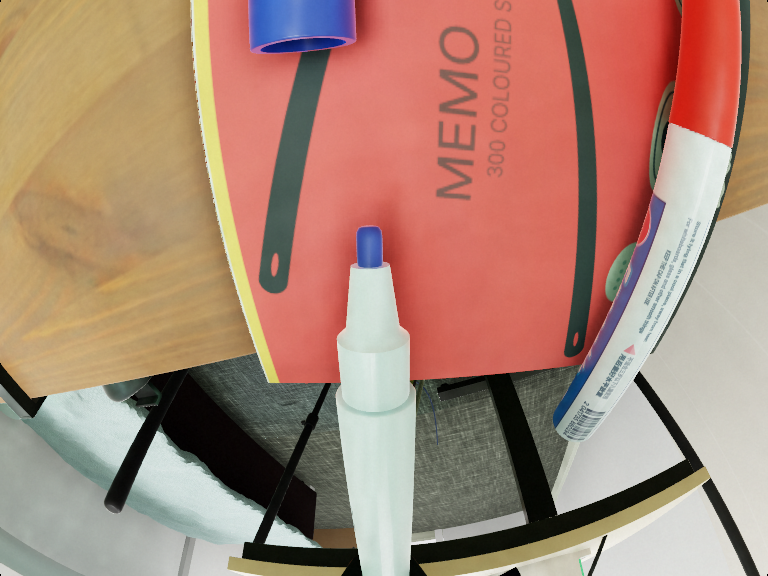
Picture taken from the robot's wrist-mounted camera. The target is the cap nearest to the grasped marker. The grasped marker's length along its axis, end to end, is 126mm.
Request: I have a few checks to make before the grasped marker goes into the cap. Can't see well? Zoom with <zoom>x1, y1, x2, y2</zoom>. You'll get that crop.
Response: <zoom>140, 10, 600, 470</zoom>
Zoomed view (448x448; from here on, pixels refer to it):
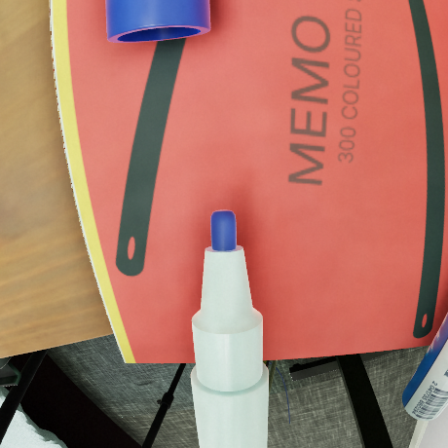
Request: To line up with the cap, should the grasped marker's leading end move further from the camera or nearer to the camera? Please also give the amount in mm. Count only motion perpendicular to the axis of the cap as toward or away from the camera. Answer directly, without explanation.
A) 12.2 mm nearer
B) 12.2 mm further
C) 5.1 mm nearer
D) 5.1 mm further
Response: D
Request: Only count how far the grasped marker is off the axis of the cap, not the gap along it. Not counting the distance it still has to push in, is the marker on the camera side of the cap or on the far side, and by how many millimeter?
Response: On the camera side, 5.1 mm.
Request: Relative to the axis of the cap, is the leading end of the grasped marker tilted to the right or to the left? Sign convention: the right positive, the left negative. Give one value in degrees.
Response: 2
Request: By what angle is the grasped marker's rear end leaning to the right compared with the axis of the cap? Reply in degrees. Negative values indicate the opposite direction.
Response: -2
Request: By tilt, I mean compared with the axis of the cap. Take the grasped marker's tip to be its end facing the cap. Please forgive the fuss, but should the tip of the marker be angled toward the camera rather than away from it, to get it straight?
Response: Yes
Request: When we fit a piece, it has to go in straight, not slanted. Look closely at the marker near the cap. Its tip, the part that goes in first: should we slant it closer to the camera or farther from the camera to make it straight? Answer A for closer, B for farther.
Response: A
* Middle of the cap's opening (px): (158, 34)
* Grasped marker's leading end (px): (222, 210)
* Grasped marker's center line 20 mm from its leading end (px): (227, 328)
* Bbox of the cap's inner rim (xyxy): [116, 27, 200, 41]
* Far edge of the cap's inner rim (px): (162, 39)
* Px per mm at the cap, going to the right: 6.9
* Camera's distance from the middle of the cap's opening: 5.2 cm
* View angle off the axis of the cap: 81°
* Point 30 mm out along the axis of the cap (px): (174, 215)
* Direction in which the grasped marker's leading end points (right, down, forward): [-0.03, -0.96, -0.28]
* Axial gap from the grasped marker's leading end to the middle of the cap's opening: 27.6 mm
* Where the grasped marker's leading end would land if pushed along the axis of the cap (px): (216, 25)
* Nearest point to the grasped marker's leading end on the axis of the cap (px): (172, 202)
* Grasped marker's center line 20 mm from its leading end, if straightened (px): (227, 309)
